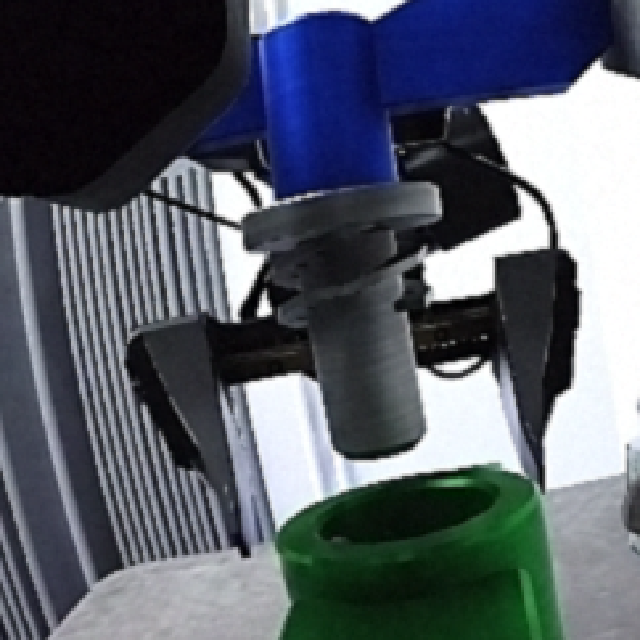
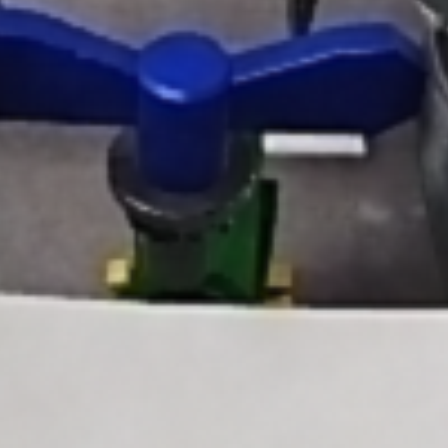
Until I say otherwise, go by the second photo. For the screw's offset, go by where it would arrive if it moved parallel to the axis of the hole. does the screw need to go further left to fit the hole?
no
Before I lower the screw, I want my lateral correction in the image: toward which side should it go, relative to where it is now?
The right.
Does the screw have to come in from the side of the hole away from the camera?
Yes
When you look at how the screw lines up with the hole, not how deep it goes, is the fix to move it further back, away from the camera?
No
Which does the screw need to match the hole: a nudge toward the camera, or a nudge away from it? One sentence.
It needs a nudge toward the camera.
